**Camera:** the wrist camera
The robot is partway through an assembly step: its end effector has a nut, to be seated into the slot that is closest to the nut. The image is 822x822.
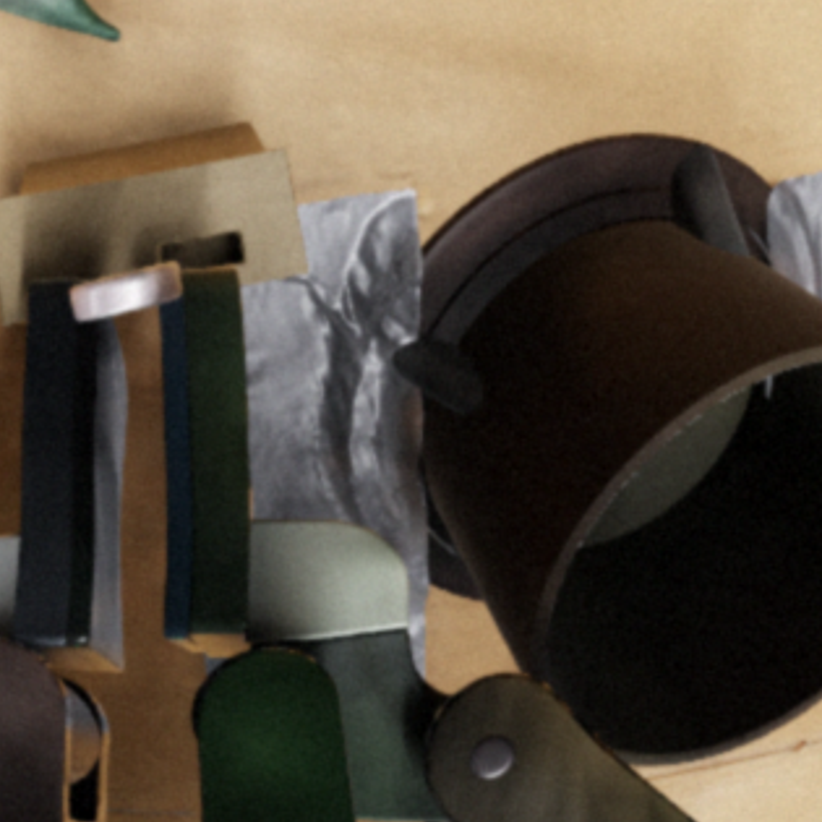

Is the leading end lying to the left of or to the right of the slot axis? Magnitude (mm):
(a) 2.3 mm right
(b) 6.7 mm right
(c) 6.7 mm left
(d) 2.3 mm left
c
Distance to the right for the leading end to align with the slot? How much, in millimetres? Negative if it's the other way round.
6.7
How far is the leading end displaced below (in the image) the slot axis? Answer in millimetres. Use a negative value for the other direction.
3.1
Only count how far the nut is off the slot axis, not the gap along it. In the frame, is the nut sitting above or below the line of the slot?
Below
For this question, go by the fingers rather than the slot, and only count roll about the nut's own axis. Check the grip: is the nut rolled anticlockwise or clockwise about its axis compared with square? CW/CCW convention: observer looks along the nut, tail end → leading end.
anticlockwise
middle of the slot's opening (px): (200,254)
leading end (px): (138,284)
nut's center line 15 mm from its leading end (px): (128,290)
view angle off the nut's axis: 4 deg
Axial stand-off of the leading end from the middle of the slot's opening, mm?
Can't tell exactly when looking along the axis: about 7 to 22 mm. A side view would help.
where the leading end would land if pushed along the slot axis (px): (147,280)
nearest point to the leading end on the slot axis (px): (199,255)
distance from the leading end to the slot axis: 7.4 mm
